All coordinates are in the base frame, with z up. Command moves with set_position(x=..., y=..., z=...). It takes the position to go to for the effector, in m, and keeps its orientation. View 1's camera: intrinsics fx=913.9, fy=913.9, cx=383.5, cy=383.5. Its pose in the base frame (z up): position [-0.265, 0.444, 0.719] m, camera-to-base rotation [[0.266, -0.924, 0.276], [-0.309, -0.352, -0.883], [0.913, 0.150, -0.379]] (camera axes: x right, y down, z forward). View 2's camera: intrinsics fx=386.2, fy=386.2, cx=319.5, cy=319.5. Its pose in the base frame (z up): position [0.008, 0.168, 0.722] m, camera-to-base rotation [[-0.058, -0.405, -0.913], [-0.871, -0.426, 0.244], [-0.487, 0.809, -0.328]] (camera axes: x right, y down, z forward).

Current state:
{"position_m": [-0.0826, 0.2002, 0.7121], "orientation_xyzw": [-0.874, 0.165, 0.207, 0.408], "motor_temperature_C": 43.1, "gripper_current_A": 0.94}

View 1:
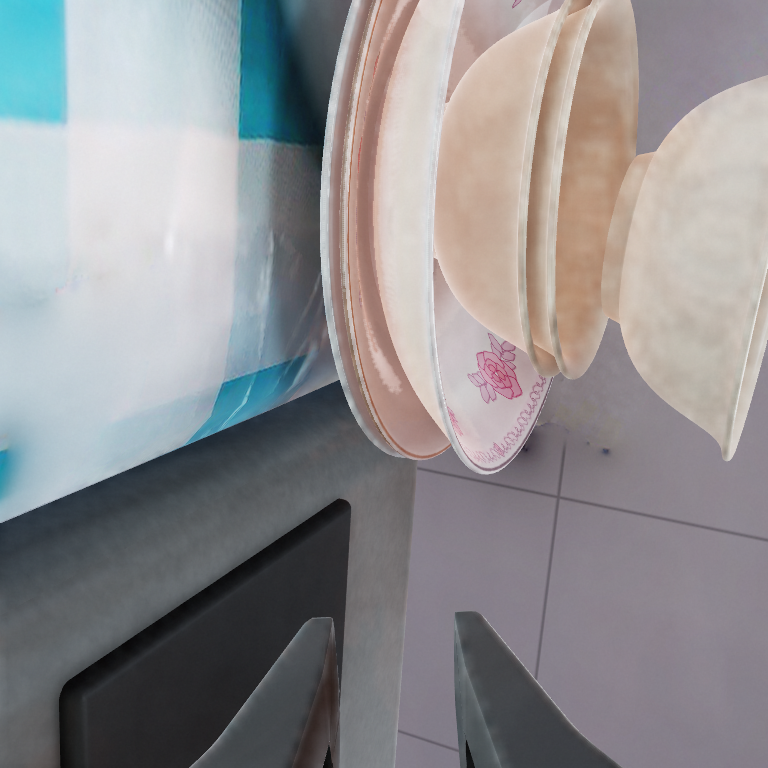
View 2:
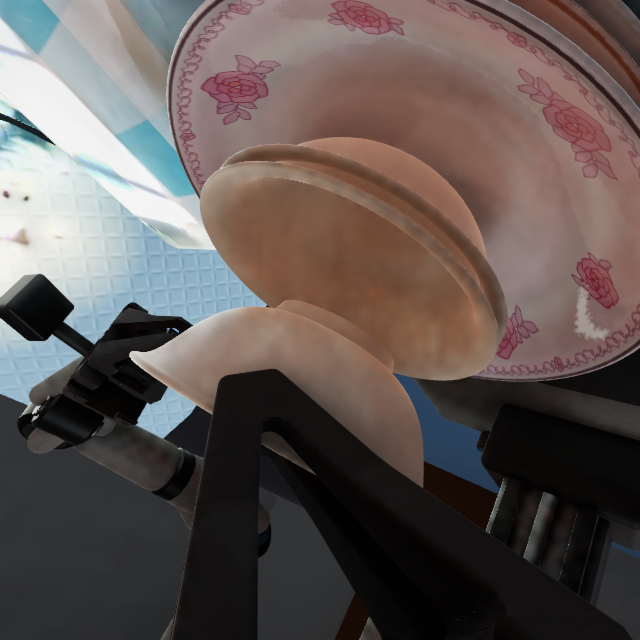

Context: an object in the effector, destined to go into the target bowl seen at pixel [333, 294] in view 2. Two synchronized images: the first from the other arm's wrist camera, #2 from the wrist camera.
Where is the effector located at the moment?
[-0.0826, 0.2002, 0.7121]
